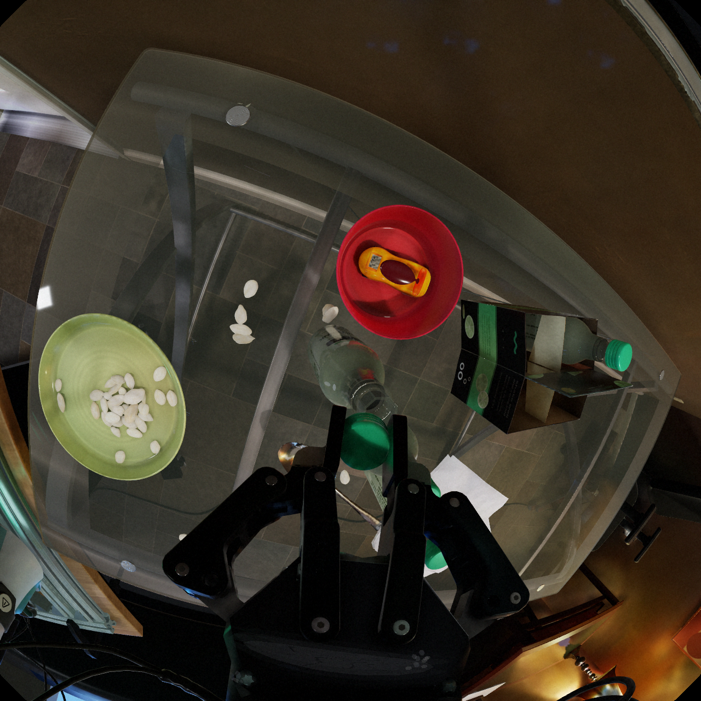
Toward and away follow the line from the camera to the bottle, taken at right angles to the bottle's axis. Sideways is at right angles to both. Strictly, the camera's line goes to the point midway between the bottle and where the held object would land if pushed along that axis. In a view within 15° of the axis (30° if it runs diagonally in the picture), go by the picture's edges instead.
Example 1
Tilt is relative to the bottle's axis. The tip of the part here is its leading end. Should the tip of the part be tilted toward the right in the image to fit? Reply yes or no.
no

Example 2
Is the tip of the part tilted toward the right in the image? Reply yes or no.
yes

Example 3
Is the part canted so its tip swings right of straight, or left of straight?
Right

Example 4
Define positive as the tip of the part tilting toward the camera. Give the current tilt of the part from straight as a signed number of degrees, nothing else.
-11

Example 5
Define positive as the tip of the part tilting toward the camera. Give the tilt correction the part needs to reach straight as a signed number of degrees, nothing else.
11

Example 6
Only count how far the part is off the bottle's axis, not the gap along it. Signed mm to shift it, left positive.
-13.8 mm

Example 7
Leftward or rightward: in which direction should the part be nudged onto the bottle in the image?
Rightward

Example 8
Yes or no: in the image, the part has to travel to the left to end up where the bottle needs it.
No

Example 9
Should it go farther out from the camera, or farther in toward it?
Farther in toward the camera, 1.2 mm.

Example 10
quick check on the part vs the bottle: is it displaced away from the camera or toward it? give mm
away from the camera, 1.2 mm
